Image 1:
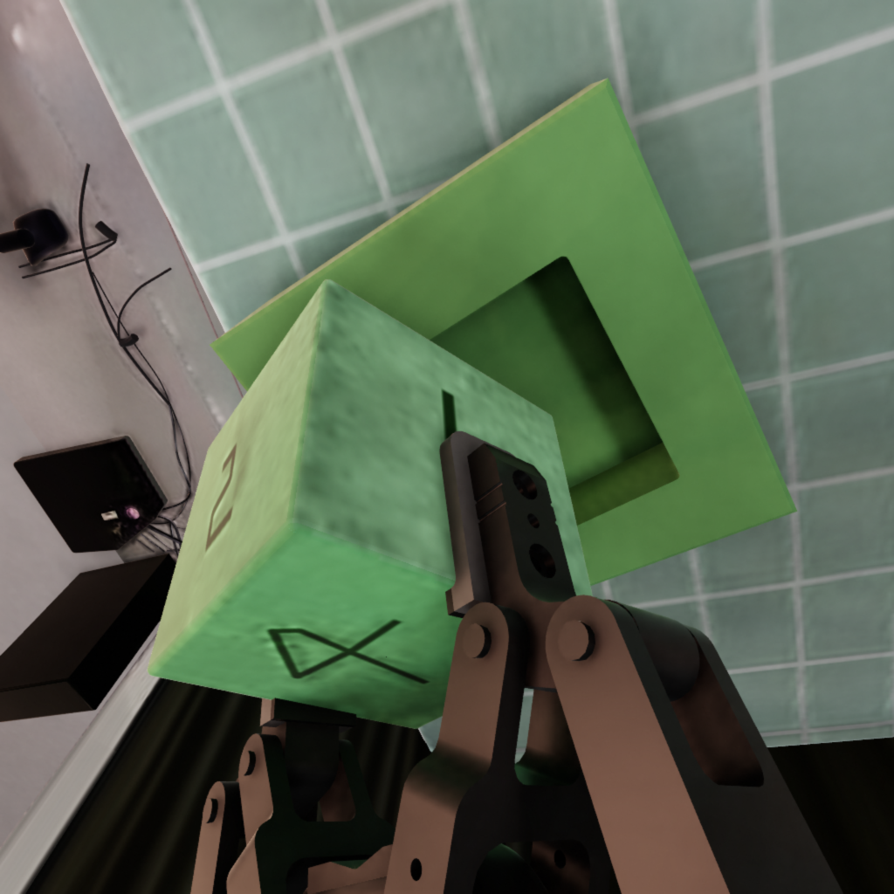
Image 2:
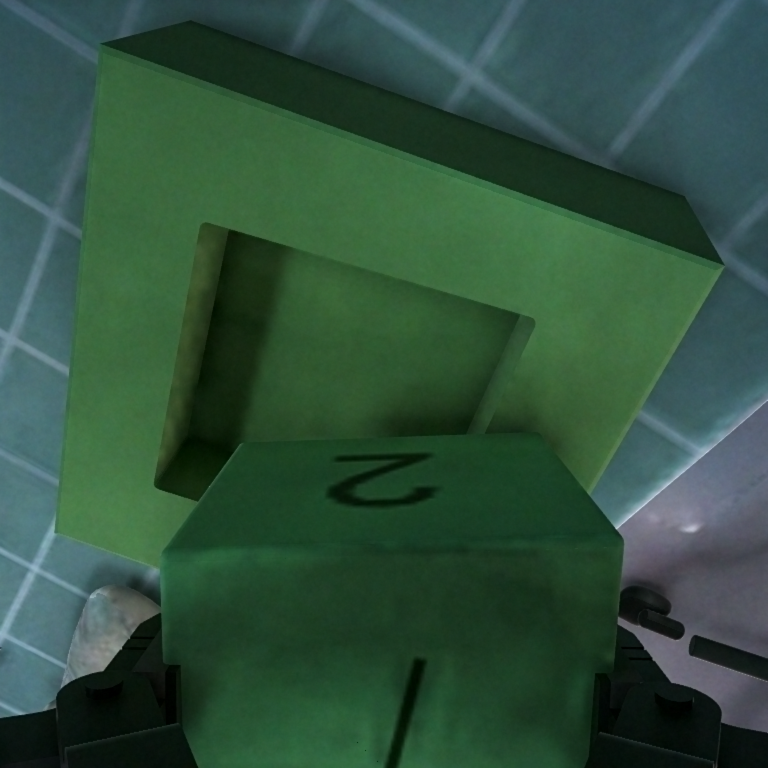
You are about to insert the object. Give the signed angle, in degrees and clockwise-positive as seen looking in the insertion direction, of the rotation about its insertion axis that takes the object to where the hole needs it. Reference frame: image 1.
+17°
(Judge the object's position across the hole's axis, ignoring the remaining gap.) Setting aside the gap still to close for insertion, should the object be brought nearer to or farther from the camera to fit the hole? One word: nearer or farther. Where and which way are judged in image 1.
farther
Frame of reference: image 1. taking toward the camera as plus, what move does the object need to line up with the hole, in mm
-1 mm
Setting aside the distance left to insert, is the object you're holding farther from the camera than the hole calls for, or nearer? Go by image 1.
Nearer
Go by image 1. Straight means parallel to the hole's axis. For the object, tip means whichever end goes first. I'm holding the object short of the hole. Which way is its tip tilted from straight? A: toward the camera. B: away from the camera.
A
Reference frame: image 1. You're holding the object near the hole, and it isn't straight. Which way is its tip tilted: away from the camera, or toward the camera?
toward
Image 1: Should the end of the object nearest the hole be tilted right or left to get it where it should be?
right
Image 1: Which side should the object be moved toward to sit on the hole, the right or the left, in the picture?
right
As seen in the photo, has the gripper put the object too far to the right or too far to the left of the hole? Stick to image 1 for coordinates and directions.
It has put it too far to the left.
